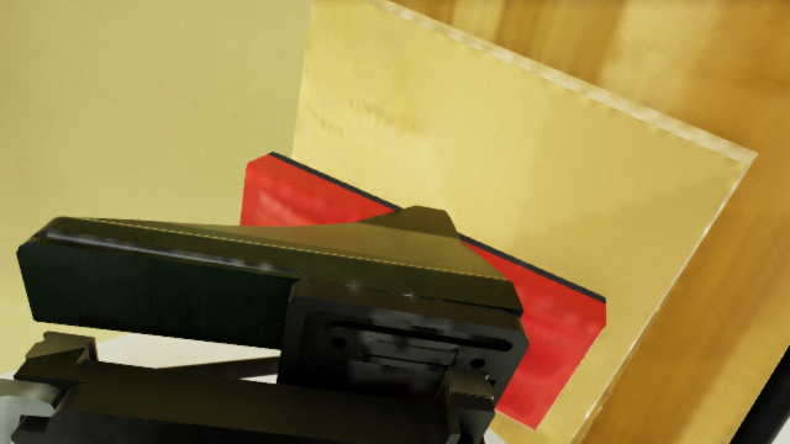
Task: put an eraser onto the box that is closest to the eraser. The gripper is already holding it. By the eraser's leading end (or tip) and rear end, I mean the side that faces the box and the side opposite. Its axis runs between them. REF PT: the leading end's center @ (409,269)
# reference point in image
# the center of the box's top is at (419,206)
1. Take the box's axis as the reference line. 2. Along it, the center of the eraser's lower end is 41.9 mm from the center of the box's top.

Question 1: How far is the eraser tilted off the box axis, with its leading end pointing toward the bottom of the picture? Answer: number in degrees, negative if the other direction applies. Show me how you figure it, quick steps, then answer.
Leading end at (409,269)
10 mm back along its center line: (400,281)
If it were straight, that would be at (393,275)
The difference has a component of 7.4 px toward the bottom of the picture
At about 2.45 px/mm, that's 7.4 / 2.45 = 3.0 mm
Its rear end leans asin(3.0 / 10) = 17° that way, so its leading end points toward the top of the picture
So: -17

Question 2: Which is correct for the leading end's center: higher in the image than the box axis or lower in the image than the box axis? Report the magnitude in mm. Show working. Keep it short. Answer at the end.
Leading end at (409,269), box at (419,206)
Gap along the axis ≈ 41.9 mm
Pushed straight on, it lands at (462,248)
Its miss has a component of 52.5 px toward the bottom of the picture
Scale that way ≈ 1.96 px/mm
Offset = 52.5 / 1.96 = 26.8 mm
So: 26.8 mm lower

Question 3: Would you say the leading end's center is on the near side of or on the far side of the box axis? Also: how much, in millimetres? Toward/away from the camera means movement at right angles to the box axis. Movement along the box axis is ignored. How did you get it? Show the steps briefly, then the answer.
Leading end at (409,269), box at (419,206)
Gap along the axis ≈ 41.9 mm
Pushed straight on, it lands at (462,248)
Its miss has a component of 28.7 px to the near side
Scale that way ≈ 1.57 px/mm
Offset = 28.7 / 1.57 = 18.3 mm
So: 18.3 mm to the near side

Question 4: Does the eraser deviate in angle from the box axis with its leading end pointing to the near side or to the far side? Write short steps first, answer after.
Leading end at (409,269)
10 mm back along its center line: (400,281)
If it were straight, that would be at (393,275)
The difference has a component of 3.5 px to the near side
At about 1.76 px/mm, that's 3.5 / 1.76 = 2.0 mm
Its rear end leans asin(2.0 / 10) = 12° that way, so its leading end points to the far side
So: Far side

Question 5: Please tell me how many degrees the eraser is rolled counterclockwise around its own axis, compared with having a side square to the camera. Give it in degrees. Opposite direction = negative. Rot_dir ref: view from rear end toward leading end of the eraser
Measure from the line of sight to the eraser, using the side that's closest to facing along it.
13

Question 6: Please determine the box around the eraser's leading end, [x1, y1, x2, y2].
[265, 150, 603, 389]

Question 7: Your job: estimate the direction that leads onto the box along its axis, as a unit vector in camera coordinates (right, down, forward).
[0.65, -0.17, 0.74]

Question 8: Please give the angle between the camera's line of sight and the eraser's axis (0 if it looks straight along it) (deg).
37

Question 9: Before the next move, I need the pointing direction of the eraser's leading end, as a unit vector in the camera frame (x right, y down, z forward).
[0.38, -0.40, 0.83]

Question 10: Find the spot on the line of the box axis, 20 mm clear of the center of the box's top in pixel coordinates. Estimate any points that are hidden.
(394,212)
